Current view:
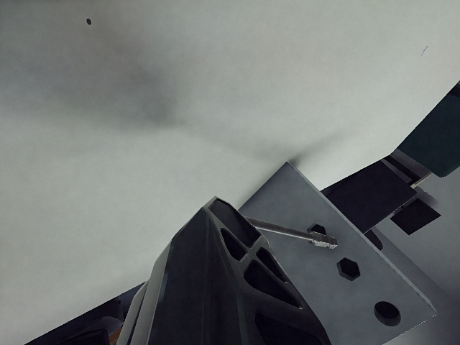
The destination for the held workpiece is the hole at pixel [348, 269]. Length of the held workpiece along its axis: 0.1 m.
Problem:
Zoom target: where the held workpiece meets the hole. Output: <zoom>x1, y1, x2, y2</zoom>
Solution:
<zoom>290, 190, 400, 300</zoom>
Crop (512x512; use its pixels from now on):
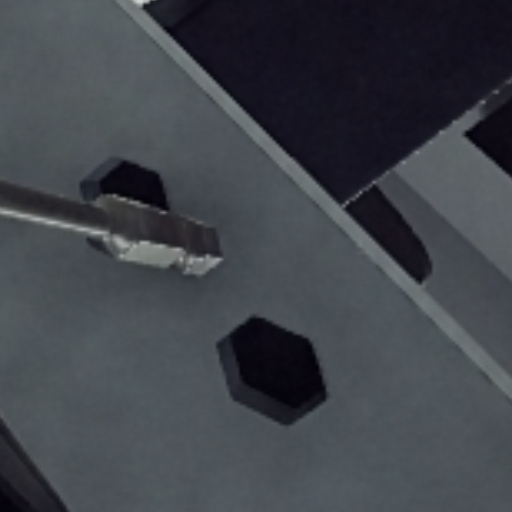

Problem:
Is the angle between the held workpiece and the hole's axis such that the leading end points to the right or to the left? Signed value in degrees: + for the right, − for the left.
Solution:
+10

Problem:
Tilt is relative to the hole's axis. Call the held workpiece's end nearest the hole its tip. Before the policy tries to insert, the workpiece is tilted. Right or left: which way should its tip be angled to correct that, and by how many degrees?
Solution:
Left, 10 degrees

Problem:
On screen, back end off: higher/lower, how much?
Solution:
Higher, 9°

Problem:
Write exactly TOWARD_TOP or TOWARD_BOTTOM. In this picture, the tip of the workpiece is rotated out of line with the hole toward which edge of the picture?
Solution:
TOWARD_BOTTOM

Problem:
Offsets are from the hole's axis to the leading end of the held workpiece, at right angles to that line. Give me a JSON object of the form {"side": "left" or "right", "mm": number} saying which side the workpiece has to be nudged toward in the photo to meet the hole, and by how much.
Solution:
{"side": "right", "mm": 5.4}

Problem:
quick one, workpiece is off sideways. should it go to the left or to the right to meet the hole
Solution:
to the right

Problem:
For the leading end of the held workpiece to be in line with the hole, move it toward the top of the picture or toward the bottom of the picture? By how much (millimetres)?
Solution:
Down, 16.0 mm

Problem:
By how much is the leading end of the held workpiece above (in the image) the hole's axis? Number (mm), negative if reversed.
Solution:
+16.0

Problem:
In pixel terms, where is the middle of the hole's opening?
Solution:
(270, 370)

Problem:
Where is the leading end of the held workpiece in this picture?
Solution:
(197, 246)

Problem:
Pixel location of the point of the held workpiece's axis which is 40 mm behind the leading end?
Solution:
(48, 210)

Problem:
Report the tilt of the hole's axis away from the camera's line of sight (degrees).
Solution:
12°

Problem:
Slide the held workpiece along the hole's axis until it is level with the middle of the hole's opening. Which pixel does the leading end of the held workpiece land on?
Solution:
(212, 240)
